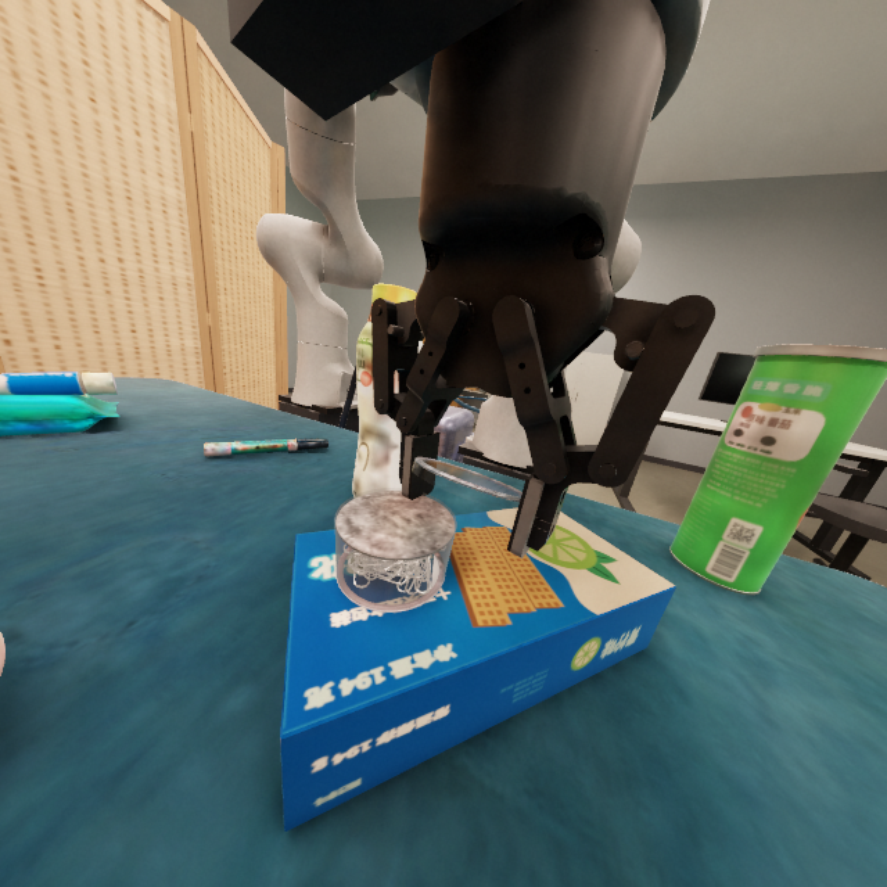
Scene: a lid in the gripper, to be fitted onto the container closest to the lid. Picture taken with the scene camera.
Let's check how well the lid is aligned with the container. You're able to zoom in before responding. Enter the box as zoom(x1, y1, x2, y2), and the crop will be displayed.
zoom(170, 340, 560, 730)
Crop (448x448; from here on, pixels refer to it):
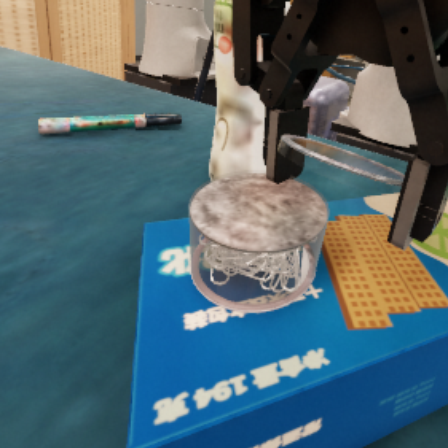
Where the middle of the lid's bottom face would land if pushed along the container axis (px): [336, 203]
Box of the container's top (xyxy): [188, 172, 329, 252]

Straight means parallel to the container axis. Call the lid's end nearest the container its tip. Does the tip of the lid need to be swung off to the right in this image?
Yes.

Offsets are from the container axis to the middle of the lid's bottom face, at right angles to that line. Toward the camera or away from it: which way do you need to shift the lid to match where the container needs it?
Toward

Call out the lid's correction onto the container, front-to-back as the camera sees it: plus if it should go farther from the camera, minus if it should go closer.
-10.1 mm
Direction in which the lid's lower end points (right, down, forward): [-0.33, 0.95, 0.03]
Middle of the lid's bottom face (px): [342, 170]

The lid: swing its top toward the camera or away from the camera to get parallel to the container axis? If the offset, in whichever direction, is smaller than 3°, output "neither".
Toward

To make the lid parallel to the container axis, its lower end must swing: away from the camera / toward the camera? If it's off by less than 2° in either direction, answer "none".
Away
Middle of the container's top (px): [261, 204]
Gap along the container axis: 16.8 mm
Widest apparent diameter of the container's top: 141 px
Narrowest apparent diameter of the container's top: 80 px
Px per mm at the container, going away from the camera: 1.4
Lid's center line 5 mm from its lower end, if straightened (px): [344, 159]
